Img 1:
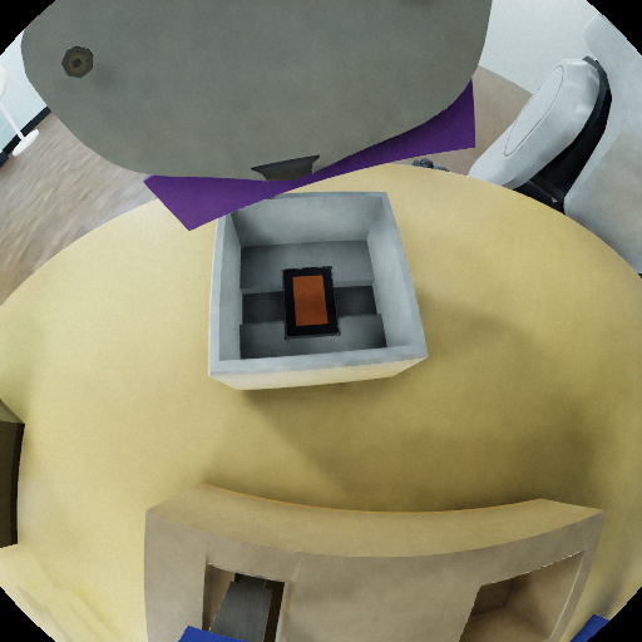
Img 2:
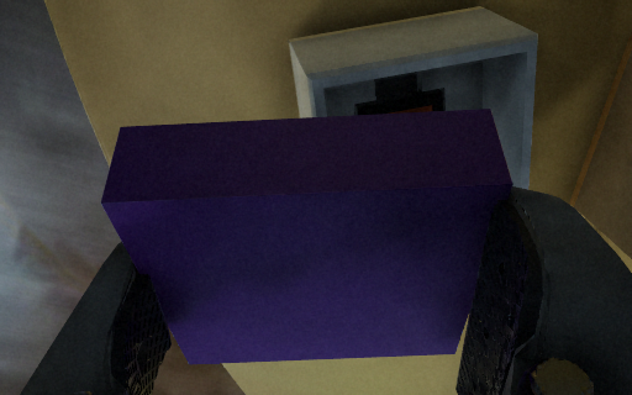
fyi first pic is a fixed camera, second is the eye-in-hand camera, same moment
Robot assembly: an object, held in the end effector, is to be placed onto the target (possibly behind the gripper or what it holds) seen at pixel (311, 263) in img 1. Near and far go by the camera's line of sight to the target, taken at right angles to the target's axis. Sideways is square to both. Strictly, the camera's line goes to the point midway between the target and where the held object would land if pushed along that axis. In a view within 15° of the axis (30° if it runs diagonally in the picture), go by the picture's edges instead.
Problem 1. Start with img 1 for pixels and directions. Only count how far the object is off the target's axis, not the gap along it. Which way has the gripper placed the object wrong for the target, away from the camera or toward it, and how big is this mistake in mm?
Away from the camera, 35 mm.

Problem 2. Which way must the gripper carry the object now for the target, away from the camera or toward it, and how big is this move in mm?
Toward the camera, 35 mm.

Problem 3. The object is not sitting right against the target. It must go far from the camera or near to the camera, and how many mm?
Near to the camera, by 35 mm.

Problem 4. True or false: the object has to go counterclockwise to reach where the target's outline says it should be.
True.

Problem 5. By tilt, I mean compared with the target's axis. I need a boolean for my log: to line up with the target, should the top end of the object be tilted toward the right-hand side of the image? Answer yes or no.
yes

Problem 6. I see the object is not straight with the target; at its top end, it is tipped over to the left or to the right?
It is tipped to the left.

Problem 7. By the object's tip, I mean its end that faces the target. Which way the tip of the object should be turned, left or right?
It should be turned to the left.

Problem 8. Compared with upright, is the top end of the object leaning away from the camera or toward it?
away
